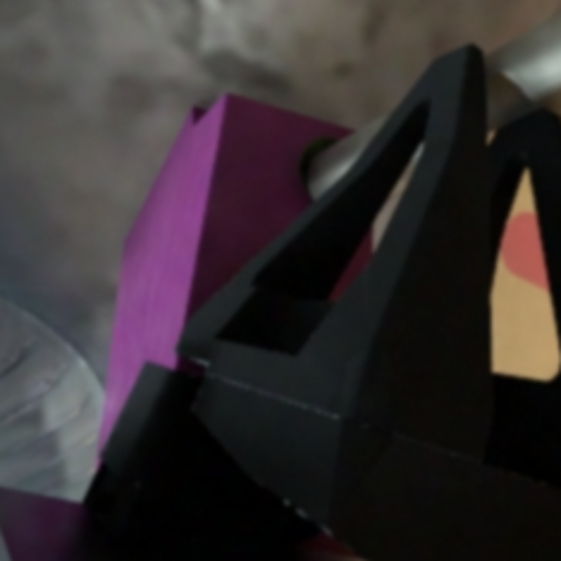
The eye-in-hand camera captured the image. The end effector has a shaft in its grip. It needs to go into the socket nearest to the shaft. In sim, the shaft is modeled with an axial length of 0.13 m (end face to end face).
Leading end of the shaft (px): (334, 183)
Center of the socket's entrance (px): (332, 171)
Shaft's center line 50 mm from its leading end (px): (448, 124)
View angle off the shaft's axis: 38°
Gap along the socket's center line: 1.5 mm
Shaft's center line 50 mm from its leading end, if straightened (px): (439, 118)
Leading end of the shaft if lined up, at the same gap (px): (334, 169)
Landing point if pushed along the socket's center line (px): (331, 185)
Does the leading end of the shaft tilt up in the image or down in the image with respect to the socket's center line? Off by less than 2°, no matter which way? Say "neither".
Up
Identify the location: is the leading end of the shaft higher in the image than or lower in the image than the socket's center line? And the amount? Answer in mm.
Lower, 3.4 mm
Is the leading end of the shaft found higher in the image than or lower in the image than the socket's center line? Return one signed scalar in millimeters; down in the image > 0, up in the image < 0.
3.4
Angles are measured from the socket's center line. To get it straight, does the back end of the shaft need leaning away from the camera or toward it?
Toward the camera
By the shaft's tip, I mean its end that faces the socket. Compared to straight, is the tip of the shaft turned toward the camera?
Yes
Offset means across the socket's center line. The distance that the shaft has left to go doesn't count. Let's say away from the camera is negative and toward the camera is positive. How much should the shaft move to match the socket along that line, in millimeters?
-2.7 mm
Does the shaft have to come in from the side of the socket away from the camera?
No
